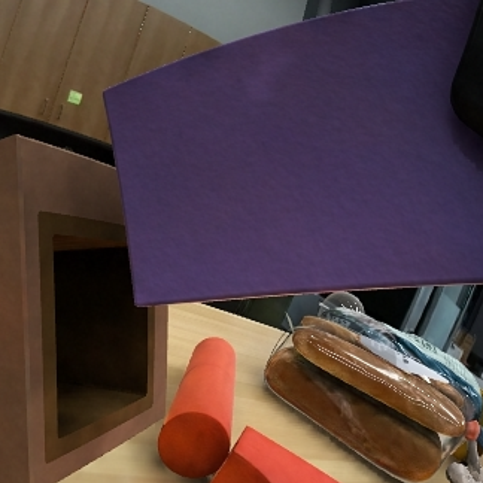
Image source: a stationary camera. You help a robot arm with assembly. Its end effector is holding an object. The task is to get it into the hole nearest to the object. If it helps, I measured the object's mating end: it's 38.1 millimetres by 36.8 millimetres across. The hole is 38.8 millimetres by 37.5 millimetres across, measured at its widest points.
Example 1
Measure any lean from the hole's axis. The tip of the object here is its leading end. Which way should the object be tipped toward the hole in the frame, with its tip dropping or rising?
rising
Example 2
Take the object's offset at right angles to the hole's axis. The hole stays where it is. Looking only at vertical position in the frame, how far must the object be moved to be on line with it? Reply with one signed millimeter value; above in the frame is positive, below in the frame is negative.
-24.9 mm
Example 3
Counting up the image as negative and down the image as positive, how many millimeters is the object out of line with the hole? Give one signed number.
-24.9 mm
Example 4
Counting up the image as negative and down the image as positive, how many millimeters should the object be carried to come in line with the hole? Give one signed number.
+24.9 mm
